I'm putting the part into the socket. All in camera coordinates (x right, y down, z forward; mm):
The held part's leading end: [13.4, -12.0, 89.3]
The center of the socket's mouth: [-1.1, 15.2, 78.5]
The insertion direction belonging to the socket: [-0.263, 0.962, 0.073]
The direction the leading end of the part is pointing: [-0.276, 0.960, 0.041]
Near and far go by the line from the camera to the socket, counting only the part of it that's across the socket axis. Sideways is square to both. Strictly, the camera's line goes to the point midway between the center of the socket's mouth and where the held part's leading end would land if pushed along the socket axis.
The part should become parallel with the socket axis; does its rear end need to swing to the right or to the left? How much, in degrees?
left, 1°
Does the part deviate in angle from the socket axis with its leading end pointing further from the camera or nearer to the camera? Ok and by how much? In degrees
nearer, 2°
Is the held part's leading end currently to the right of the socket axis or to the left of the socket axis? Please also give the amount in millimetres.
right, 5.8 mm
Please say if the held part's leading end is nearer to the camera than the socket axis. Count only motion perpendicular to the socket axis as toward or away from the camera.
no
